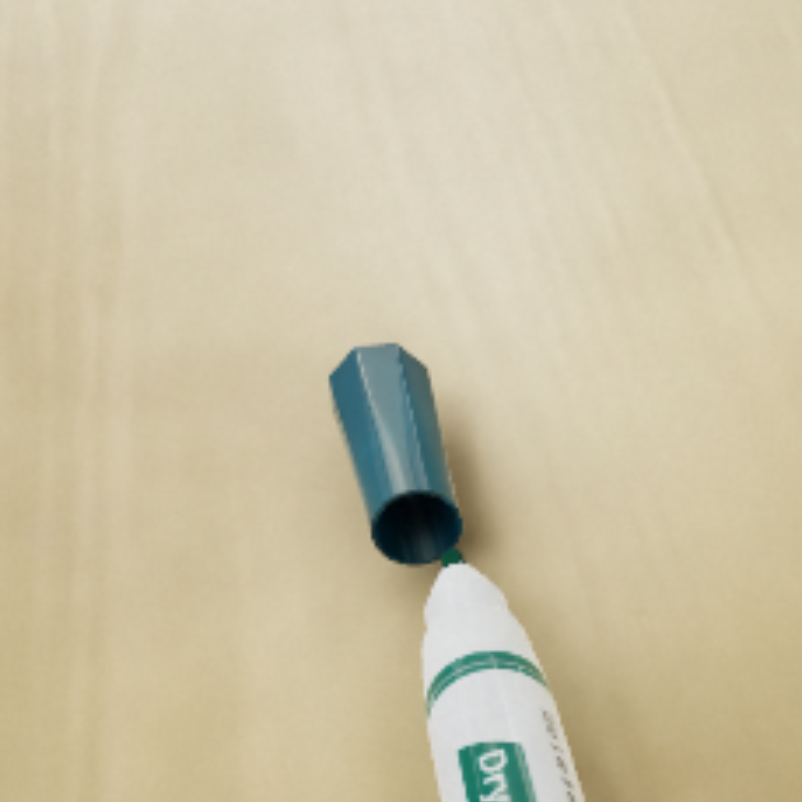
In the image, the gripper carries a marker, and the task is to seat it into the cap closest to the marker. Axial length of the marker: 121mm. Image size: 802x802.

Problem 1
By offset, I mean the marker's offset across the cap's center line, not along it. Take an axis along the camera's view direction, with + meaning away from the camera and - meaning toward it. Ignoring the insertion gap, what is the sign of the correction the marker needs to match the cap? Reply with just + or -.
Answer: +

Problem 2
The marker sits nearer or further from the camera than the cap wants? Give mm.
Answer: Nearer, 2 mm.

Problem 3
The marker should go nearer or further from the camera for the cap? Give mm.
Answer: Further, 2 mm.

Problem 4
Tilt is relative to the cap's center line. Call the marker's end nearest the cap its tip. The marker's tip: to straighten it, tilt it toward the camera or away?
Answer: Toward, by 9°.

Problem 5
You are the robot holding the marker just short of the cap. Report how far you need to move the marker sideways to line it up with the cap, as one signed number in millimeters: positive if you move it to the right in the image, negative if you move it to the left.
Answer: -4 mm
